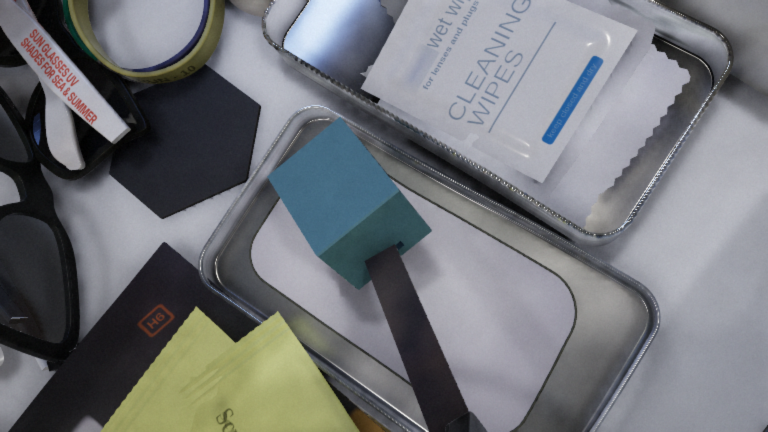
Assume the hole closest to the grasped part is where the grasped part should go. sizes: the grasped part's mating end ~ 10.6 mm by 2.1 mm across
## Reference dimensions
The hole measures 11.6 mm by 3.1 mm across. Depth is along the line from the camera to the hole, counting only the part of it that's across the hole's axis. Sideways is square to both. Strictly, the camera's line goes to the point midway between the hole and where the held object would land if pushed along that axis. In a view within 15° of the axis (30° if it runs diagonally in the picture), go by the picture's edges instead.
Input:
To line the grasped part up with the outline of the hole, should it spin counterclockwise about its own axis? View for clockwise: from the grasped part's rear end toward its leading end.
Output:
Yes
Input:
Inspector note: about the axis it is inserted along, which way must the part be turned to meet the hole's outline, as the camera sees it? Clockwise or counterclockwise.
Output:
counterclockwise
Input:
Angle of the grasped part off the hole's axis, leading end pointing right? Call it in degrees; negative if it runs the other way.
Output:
10
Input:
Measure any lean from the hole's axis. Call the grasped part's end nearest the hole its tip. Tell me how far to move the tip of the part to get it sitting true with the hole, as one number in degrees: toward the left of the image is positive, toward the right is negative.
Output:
10°
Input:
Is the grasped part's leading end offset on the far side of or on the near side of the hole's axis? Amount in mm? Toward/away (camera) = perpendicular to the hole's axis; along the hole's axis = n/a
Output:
Near side, 3.4 mm
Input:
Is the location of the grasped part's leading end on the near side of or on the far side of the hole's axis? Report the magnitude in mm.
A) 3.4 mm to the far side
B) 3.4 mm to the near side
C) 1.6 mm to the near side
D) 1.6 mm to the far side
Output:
B
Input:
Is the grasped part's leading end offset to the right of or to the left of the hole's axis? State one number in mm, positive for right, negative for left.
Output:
-1.6
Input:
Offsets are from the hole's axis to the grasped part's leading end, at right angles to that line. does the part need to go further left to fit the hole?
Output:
no
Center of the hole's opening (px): (387, 254)
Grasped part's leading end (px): (380, 253)
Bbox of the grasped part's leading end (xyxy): [363, 244, 396, 262]
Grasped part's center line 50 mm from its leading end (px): (442, 401)
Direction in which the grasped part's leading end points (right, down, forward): [-0.32, -0.71, 0.62]
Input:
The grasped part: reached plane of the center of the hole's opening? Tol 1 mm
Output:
Yes
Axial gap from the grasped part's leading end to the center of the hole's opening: 0.4 mm
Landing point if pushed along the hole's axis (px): (379, 252)
